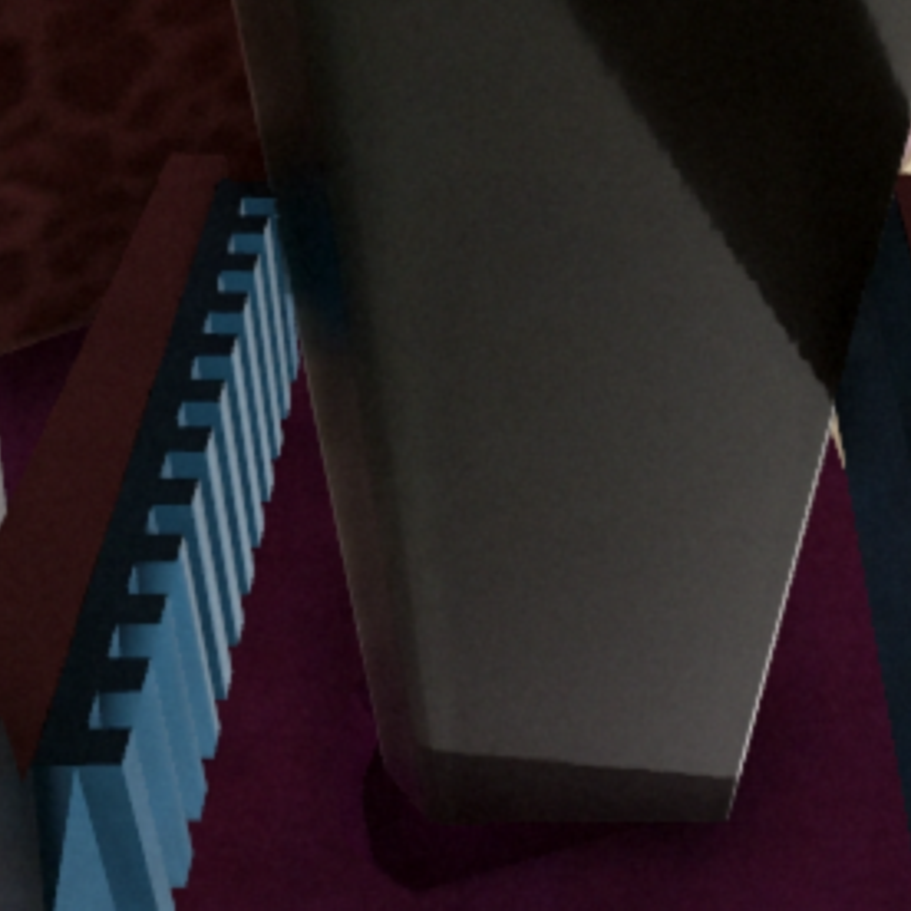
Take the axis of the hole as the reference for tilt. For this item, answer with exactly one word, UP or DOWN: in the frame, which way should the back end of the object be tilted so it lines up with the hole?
DOWN
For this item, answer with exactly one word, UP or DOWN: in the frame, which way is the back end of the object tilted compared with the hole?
UP
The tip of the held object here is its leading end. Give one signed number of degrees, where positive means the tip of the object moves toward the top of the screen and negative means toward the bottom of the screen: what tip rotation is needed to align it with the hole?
13
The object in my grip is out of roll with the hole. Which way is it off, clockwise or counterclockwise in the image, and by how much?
Clockwise, by 15°.
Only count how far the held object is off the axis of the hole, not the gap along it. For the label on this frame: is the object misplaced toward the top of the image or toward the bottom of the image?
Top
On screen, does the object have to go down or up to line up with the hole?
Down
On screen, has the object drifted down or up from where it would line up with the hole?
Up
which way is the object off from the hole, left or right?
right
